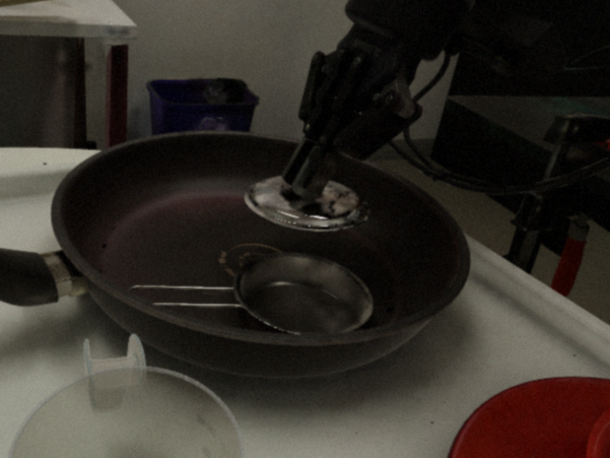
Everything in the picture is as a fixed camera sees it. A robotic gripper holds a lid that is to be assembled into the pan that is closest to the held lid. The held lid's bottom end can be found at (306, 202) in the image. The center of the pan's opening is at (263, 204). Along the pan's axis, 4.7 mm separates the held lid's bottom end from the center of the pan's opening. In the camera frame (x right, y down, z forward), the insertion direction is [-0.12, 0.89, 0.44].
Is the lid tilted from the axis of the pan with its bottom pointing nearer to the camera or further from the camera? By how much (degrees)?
Nearer, 3 degrees
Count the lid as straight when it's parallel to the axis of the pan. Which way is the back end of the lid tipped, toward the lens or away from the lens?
Away from the lens
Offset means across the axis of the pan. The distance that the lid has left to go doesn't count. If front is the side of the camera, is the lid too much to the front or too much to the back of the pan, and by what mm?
Too much to the back, 5 mm.
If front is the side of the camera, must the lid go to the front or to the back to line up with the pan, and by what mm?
To the front, 5 mm.
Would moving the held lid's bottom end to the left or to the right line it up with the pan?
Left
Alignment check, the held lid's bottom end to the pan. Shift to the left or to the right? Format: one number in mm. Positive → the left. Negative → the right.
32
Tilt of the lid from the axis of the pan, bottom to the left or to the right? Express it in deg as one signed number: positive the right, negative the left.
3
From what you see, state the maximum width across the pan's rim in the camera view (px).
405 px
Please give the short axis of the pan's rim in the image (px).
193 px
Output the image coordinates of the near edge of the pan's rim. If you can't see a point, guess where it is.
(234, 327)
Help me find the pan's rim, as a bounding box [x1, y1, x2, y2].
[60, 132, 461, 333]
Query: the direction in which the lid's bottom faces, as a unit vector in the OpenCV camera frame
[-0.08, 0.92, 0.38]
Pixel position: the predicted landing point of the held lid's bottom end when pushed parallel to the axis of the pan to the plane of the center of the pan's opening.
(305, 208)
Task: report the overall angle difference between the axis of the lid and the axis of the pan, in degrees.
4 degrees
